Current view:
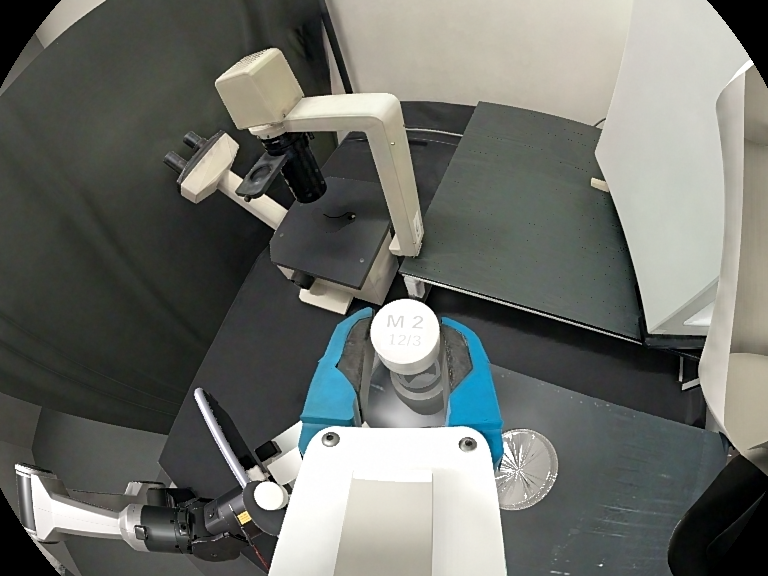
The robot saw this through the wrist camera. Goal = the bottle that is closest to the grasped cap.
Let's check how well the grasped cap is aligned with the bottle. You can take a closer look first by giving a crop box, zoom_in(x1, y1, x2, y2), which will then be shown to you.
zoom_in(370, 300, 490, 420)
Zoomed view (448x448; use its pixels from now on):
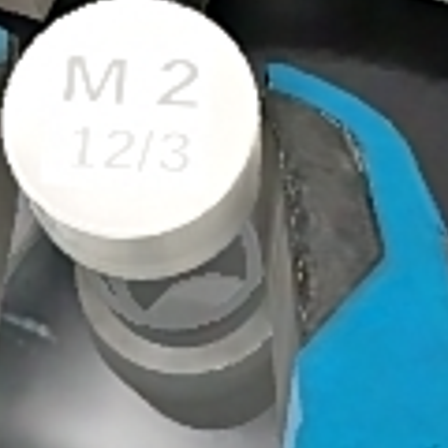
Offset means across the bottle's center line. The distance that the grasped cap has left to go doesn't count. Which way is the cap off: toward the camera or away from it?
Away from the camera, 11.4 mm.
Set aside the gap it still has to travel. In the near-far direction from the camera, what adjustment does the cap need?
Move it nearer the camera.
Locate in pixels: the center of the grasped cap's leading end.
(144, 163)
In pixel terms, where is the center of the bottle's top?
(175, 234)
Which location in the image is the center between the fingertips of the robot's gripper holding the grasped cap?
(145, 99)
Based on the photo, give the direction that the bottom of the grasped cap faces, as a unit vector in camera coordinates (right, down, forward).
[0.17, 0.46, 0.87]
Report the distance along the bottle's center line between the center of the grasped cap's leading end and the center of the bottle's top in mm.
Can't tell exactly from nearly end-on: roughly 0 to 21 mm. A look from the side would help.
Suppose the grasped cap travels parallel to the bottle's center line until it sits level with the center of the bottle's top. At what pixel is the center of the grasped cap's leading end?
(149, 179)
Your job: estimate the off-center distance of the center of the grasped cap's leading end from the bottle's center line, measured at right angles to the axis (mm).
11.5 mm
